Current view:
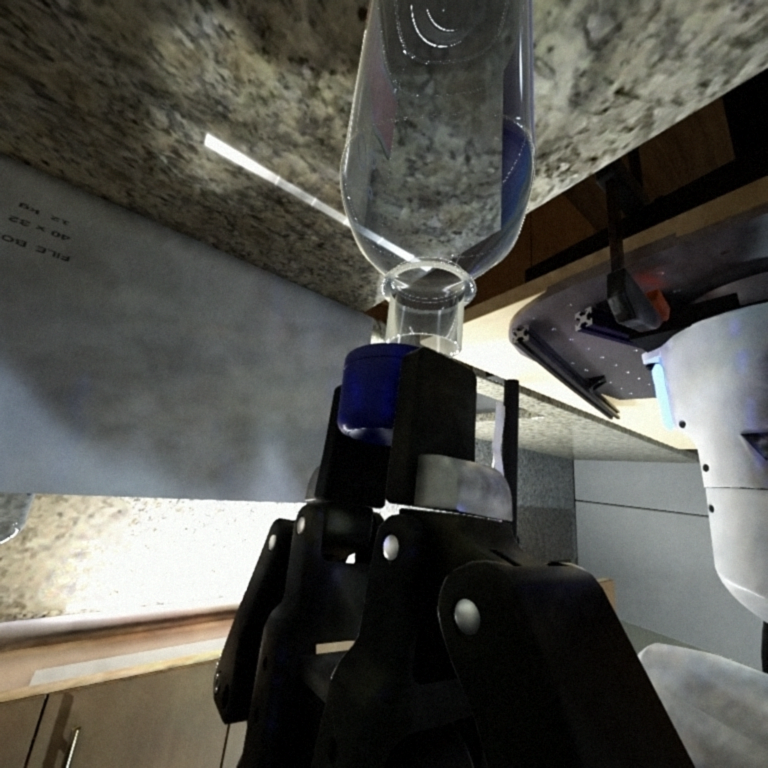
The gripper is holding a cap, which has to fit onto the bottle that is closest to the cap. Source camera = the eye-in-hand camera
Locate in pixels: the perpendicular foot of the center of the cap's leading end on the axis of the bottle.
[420, 374]

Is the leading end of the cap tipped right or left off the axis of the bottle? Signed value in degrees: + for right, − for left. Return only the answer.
-1.2

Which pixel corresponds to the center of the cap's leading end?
[394, 366]

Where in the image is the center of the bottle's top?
[422, 347]

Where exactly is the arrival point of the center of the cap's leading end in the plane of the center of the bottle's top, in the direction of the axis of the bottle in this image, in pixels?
[397, 338]

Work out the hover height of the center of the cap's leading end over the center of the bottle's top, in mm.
9.2 mm

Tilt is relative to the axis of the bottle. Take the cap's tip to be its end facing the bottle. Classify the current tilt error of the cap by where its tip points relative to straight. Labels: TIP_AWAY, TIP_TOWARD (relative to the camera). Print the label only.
TIP_AWAY

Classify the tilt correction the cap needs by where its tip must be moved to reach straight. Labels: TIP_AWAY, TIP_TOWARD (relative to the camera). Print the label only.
TIP_TOWARD

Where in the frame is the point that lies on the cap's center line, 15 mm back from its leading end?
[390, 413]

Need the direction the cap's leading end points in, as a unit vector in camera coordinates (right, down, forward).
[0.09, -0.93, 0.36]

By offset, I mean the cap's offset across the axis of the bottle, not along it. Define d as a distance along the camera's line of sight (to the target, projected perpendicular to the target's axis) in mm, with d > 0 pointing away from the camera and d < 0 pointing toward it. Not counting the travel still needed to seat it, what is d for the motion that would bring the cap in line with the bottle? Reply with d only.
6.3

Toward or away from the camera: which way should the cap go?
Away from the camera

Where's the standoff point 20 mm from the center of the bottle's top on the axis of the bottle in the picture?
[418, 407]
